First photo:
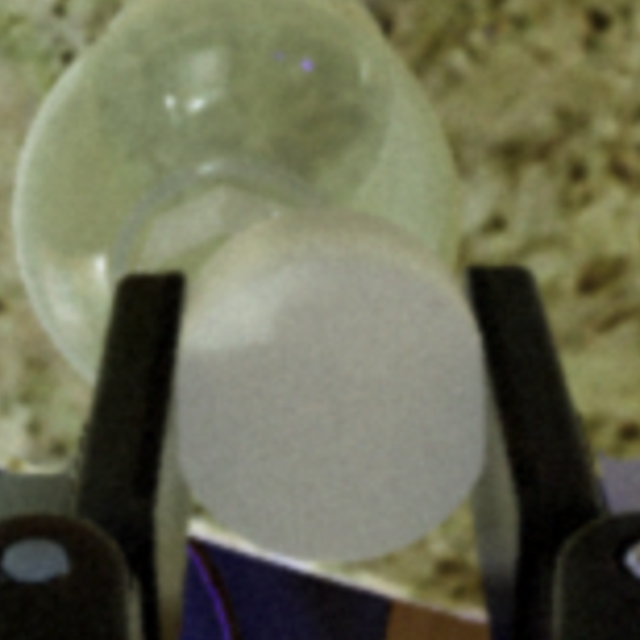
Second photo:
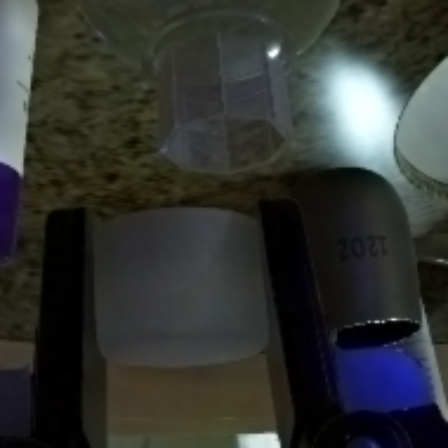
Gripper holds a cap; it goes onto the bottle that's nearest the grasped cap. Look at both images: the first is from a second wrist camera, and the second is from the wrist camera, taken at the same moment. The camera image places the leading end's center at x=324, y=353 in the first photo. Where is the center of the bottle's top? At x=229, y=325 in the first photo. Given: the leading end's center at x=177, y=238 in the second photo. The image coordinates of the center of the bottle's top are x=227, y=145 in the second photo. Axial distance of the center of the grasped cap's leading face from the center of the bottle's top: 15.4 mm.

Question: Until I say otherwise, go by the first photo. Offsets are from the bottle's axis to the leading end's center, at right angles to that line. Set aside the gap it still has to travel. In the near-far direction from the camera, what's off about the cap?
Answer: It's too near the camera.
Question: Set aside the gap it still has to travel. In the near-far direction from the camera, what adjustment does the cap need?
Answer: Move it farther from the camera.
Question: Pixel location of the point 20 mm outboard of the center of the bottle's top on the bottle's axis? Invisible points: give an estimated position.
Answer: x=223, y=392
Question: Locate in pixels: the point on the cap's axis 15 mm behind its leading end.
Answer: x=331, y=405
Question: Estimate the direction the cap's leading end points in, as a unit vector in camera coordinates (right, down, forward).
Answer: [-0.05, -0.02, 1.00]
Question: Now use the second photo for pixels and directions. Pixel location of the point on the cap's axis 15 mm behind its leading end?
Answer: x=182, y=327
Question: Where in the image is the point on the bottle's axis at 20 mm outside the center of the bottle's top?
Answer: x=238, y=256
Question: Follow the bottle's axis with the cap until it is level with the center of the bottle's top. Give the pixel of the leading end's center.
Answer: x=172, y=155
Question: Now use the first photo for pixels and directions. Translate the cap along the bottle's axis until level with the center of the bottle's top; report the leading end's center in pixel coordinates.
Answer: x=319, y=304
